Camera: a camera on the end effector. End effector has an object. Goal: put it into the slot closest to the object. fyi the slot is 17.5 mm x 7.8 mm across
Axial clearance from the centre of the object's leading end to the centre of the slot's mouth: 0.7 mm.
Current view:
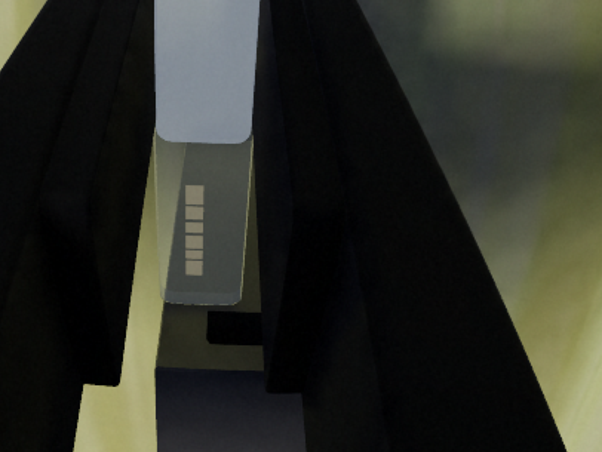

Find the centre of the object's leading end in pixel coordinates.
(200, 299)
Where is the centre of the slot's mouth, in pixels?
(264, 328)
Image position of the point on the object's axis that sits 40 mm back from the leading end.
(204, 85)
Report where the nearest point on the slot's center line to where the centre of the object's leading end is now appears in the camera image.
(265, 325)
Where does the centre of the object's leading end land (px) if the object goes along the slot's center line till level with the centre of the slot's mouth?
(200, 302)
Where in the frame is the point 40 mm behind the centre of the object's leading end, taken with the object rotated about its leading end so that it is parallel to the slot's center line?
(210, 60)
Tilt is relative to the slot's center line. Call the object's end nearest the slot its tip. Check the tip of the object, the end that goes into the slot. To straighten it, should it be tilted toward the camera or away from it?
Toward the camera
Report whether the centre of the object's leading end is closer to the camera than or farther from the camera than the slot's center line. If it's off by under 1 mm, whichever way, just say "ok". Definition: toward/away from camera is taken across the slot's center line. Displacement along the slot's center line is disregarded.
farther
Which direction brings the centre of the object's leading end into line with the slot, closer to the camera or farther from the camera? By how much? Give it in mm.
closer, 5.4 mm
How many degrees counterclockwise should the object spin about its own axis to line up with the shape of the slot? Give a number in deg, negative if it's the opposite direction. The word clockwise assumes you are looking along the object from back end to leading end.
-1
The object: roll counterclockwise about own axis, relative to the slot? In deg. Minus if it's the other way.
1
